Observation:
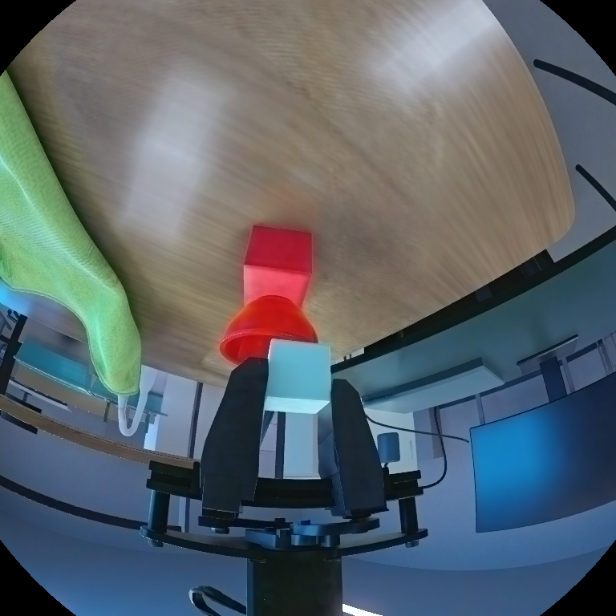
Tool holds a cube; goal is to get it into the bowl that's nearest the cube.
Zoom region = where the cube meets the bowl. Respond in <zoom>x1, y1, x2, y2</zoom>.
<zoom>150, 220, 410, 480</zoom>
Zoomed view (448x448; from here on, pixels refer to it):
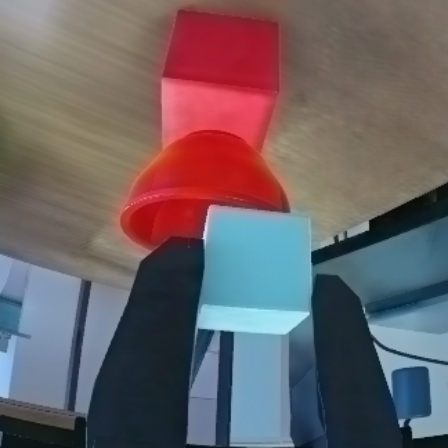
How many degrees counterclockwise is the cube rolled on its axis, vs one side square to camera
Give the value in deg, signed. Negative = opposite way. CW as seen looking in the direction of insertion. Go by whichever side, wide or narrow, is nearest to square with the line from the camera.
-9
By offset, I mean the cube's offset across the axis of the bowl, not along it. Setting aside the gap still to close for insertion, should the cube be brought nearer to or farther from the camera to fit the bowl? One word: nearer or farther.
farther
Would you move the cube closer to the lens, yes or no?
No
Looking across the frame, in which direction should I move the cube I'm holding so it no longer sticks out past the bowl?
To the left.
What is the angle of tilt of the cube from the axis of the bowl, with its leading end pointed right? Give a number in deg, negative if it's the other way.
0
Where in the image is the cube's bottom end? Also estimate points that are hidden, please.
[252, 229]
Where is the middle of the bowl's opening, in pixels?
[206, 235]
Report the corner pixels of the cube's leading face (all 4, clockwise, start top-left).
[209, 202], [311, 213], [286, 251], [201, 243]
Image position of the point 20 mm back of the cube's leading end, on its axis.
[249, 309]
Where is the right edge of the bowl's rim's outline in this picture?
[285, 240]
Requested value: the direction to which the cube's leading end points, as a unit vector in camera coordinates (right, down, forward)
[0.01, -0.83, 0.56]
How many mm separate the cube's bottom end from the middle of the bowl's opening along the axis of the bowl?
2.2 mm
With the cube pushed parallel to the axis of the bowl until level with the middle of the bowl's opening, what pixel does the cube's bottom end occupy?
[252, 221]
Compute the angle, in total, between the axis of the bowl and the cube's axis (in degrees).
1 degree
